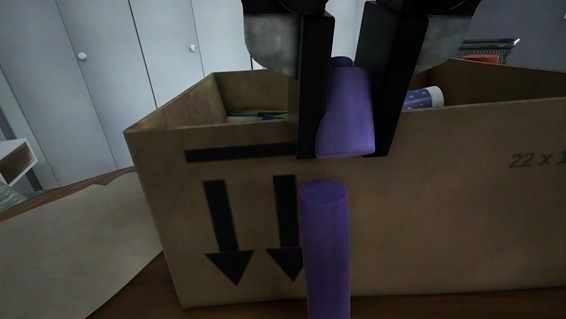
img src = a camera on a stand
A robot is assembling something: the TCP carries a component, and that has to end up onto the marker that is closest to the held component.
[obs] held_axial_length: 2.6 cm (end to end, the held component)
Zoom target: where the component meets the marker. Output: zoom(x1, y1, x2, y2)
zoom(200, 10, 460, 270)
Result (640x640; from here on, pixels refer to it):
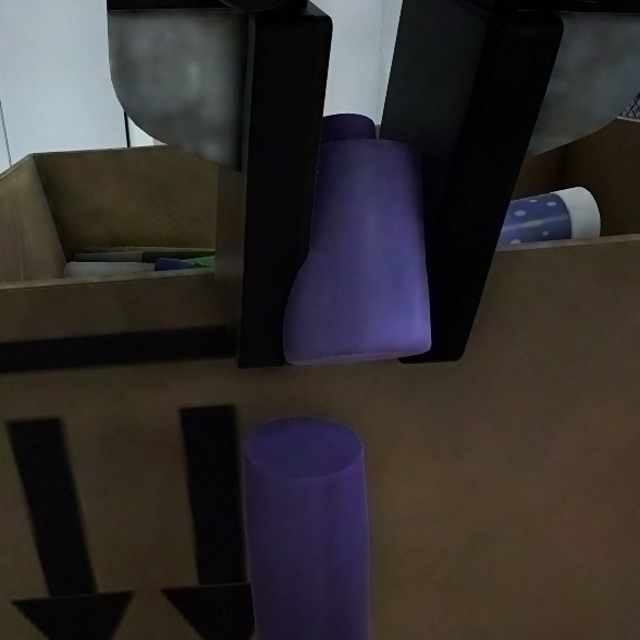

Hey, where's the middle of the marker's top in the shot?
[302, 443]

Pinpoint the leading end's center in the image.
[356, 358]

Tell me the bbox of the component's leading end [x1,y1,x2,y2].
[284, 349, 432, 365]

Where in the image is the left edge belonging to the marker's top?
[242, 443]

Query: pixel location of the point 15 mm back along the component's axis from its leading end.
[345, 225]

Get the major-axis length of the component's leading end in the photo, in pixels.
148

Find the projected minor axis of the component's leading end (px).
9

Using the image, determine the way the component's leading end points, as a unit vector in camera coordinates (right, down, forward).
[0.07, 1.00, -0.07]

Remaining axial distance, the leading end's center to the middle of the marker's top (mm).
15.3 mm

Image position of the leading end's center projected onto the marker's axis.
[299, 335]

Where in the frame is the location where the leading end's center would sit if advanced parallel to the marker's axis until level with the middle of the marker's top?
[355, 475]

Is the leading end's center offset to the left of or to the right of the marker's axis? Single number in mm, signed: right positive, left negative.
6.5

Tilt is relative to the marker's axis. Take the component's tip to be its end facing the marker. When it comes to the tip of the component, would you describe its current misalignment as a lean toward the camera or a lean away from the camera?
Toward

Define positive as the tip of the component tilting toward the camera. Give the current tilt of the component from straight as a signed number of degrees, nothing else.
28

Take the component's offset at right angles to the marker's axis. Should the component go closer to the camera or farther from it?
Farther

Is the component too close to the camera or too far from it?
Too close

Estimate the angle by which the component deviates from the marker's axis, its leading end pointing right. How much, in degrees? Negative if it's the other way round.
4
